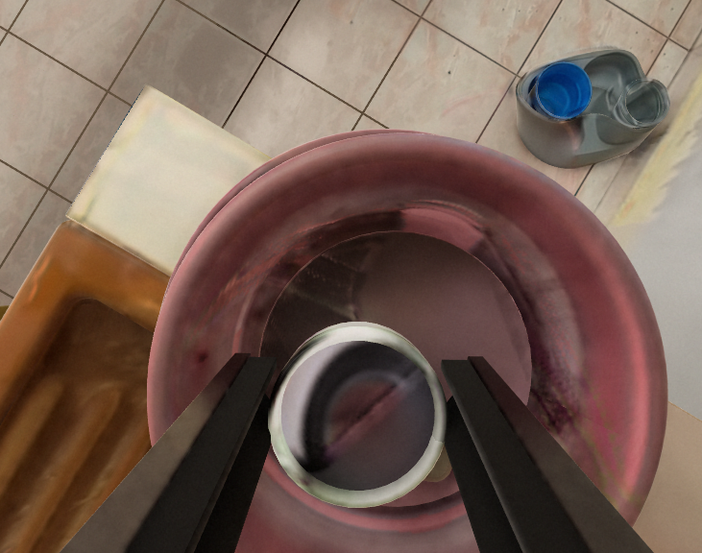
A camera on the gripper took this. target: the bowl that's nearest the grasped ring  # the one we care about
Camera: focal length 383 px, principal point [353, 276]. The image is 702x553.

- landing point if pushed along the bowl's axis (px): [357, 397]
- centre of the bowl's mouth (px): [410, 389]
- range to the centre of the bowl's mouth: 12.6 cm
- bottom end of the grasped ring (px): [357, 399]
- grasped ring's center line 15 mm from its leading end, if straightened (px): [358, 416]
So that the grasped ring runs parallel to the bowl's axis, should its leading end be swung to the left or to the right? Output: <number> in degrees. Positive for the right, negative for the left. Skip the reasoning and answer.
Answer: -1.5
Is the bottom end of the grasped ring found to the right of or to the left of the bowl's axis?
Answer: left
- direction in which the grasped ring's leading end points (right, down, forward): [0.00, -0.02, 1.00]
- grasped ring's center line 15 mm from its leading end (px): [357, 418]
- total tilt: 1.7°
